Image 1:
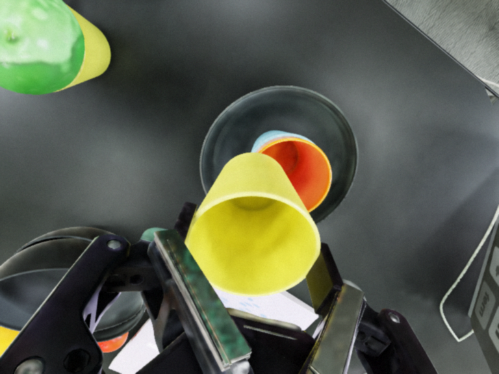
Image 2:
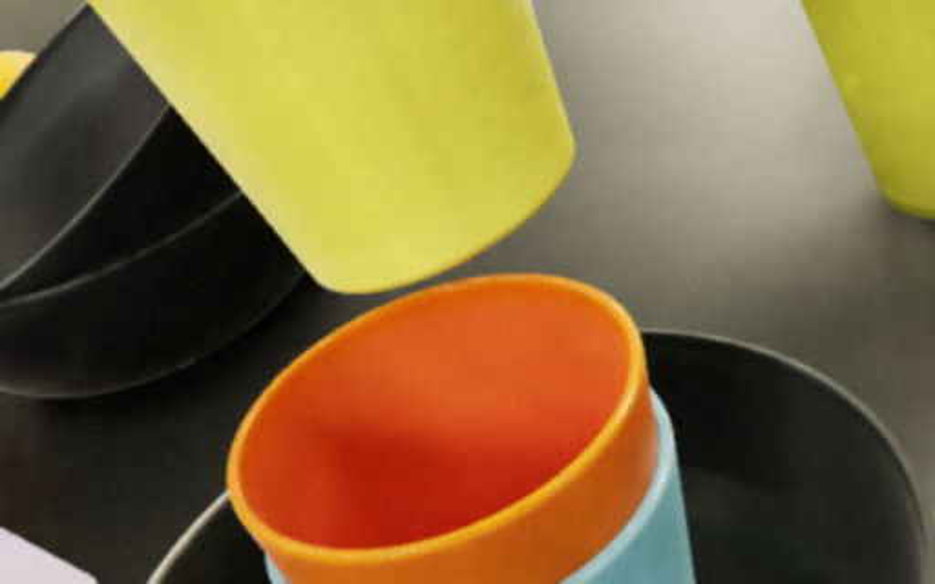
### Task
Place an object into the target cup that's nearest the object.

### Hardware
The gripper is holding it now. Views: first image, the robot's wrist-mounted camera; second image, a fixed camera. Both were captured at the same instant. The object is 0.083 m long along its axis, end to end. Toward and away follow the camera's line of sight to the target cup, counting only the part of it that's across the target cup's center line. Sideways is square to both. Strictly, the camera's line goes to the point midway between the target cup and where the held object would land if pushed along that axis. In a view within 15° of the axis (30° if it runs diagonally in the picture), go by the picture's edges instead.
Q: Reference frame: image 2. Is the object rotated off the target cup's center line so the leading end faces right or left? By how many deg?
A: Right, 6°

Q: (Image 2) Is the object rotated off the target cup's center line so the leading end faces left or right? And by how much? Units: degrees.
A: Right, 6°

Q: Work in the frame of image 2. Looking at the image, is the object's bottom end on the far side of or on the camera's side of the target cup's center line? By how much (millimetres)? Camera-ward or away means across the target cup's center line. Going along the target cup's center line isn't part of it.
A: Far side, 31.1 mm

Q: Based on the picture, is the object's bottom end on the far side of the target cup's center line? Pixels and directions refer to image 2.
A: Yes

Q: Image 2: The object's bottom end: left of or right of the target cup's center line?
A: Right

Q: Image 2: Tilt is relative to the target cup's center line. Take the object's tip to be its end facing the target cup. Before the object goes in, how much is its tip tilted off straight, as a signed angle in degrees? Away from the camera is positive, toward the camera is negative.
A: -6°

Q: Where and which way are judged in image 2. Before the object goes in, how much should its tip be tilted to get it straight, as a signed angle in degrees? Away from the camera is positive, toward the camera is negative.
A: +6°
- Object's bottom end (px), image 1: (252, 182)
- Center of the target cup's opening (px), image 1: (289, 180)
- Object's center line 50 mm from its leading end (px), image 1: (252, 217)
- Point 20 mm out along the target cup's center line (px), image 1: (293, 189)
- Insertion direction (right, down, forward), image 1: [-0.05, -0.37, 0.93]
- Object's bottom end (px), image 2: (444, 210)
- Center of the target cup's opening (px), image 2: (429, 401)
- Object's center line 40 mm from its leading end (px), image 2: (345, 26)
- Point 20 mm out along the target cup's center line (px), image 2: (391, 312)
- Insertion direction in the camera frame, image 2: [0.32, 0.80, 0.51]
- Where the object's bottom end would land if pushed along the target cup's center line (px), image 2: (474, 287)
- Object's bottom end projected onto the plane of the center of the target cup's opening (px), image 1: (251, 175)
